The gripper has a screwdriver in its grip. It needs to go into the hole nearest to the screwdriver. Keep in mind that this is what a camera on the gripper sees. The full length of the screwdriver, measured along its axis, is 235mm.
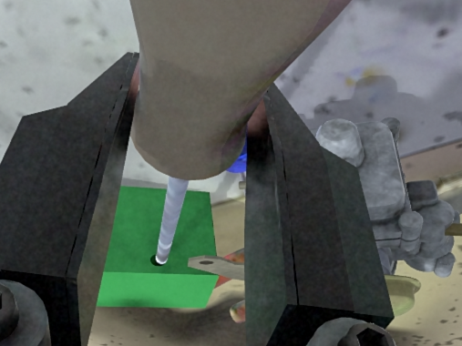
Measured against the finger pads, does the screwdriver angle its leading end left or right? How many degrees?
1 degree left
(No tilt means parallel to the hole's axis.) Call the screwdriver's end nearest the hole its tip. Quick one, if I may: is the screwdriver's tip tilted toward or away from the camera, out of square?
Away
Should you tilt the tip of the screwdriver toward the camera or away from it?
toward
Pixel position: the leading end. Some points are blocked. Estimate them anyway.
(161, 258)
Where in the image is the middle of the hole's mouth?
(157, 260)
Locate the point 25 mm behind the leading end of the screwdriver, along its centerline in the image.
(165, 247)
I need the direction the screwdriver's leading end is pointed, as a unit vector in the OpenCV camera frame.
[-0.15, 0.21, 0.97]
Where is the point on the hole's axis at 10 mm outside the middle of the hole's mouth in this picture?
(160, 249)
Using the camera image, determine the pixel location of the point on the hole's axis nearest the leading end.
(158, 258)
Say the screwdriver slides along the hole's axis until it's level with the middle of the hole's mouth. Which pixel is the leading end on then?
(161, 260)
